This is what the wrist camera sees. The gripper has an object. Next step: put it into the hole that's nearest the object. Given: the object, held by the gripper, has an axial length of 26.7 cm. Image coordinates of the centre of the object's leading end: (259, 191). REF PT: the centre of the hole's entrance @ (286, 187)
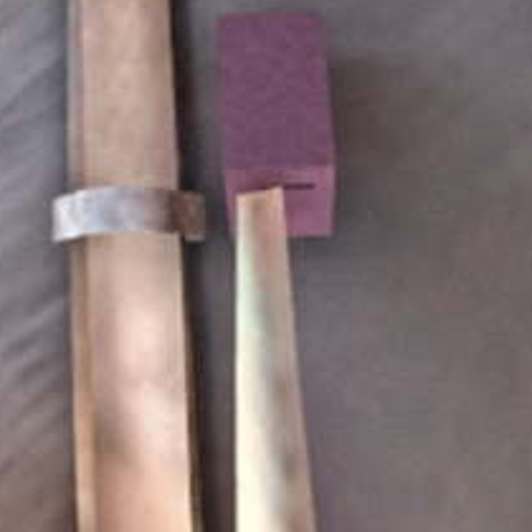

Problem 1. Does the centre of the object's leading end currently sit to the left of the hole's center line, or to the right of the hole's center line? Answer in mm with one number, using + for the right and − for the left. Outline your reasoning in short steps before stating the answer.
Leading end at (259, 191), hole at (286, 187)
Gap along the axis ≈ 1.1 mm
Pushed straight in, it lands at (259, 187)
Its miss has a component of 27.6 px to the left
Scale that way ≈ 3.8 px/mm
Offset = 27.6 / 3.8 = 7.3 mm
Final answer: -7.3
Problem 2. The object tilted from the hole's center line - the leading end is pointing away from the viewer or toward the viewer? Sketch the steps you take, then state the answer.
If it were straight, the object would be seen about 61° from end-on
It's seen about 52° from end-on
Its tail end leans 61 - 52 = 9° toward the viewer, so its leading end points away from the viewer
Final answer: Away
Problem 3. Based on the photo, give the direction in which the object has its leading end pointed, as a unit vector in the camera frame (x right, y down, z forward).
[-0.02, -0.92, 0.39]
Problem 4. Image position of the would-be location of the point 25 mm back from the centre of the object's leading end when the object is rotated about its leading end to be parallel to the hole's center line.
(264, 277)
